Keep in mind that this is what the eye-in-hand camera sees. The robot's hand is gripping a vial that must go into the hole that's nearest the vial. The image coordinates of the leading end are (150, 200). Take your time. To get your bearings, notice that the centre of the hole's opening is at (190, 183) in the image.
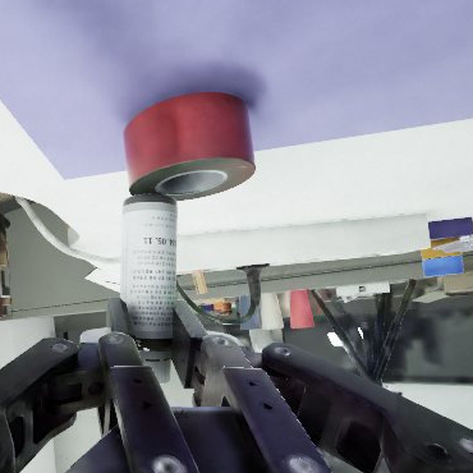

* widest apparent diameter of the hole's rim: 66 px
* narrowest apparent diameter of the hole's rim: 19 px
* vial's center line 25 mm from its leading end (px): (148, 257)
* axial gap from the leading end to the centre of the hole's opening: 4.0 mm
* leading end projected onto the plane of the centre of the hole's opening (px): (149, 191)
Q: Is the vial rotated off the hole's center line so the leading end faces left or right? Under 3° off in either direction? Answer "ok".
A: right
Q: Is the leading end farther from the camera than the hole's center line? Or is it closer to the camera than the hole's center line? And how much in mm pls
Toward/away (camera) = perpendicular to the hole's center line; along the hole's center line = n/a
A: 1.2 mm farther
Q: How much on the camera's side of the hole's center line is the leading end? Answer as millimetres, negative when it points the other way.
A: -1.2
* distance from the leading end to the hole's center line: 17.7 mm
